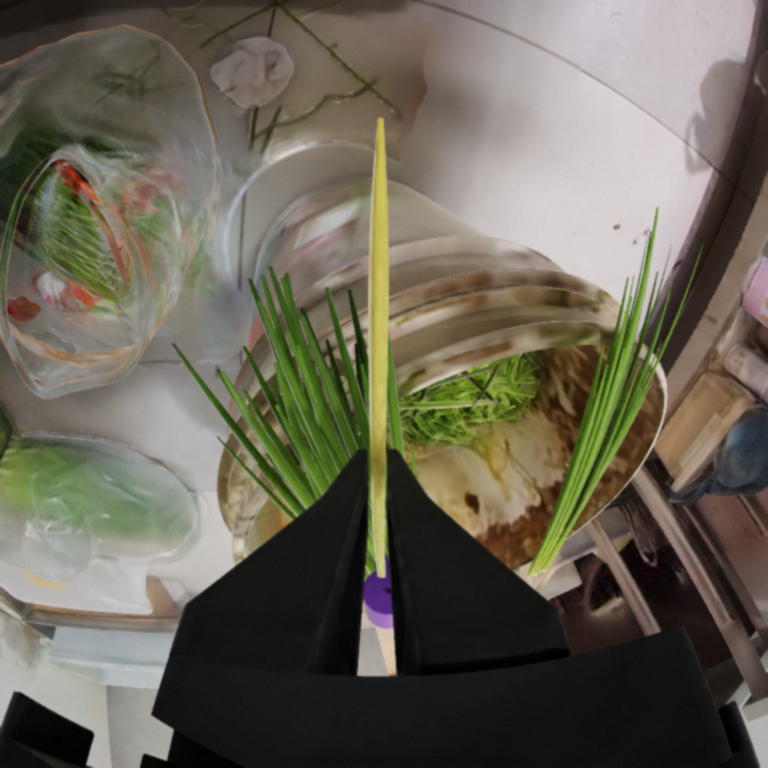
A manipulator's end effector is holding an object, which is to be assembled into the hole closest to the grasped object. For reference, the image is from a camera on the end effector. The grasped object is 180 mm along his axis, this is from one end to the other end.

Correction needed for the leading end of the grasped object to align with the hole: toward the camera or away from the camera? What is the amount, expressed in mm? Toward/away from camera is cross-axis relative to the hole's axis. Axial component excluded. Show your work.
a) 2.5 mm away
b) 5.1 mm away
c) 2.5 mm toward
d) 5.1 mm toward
Leading end at (381, 577), hole at (387, 590)
Gap along the axis ≈ 5.0 mm
Pushed straight in, it lands at (381, 581)
Its miss has a component of 9.6 px away from the camera
Scale that way ≈ 1.87 px/mm
Offset = 9.6 / 1.87 = 5.1 mm
So: d
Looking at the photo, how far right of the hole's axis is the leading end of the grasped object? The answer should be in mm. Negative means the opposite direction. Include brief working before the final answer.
Leading end at (381, 577), hole at (387, 590)
Gap along the axis ≈ 5.0 mm
Pushed straight in, it lands at (381, 581)
Its miss has a component of 6.1 px left
Scale that way ≈ 2.07 px/mm
Offset = 6.1 / 2.07 = 2.9 mm
So: -2.9
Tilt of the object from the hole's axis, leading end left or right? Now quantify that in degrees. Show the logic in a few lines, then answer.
Leading end at (381, 577)
50 mm back along its center line: (381, 529)
If it were straight, that would be at (380, 531)
The difference has a component of 1.2 px right
At about 2.69 px/mm, that's 1.2 / 2.69 = 0.4 mm
Its back end leans asin(0.4 / 50) = 0° that way
So: 0°
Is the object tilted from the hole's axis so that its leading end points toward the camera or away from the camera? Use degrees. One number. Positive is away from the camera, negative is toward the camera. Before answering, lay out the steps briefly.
Leading end at (381, 577)
50 mm back along its center line: (381, 529)
If it were straight, that would be at (380, 531)
The difference has a component of 2.2 px away from the camera
At about 2.34 px/mm, that's 2.2 / 2.34 = 0.9 mm
Its back end leans asin(0.9 / 50) = 1° that way, so its leading end points toward the camera
So: -1
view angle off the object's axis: 21°
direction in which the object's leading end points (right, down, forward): [0.00, 0.76, 0.65]
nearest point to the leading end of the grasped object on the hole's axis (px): (387, 587)
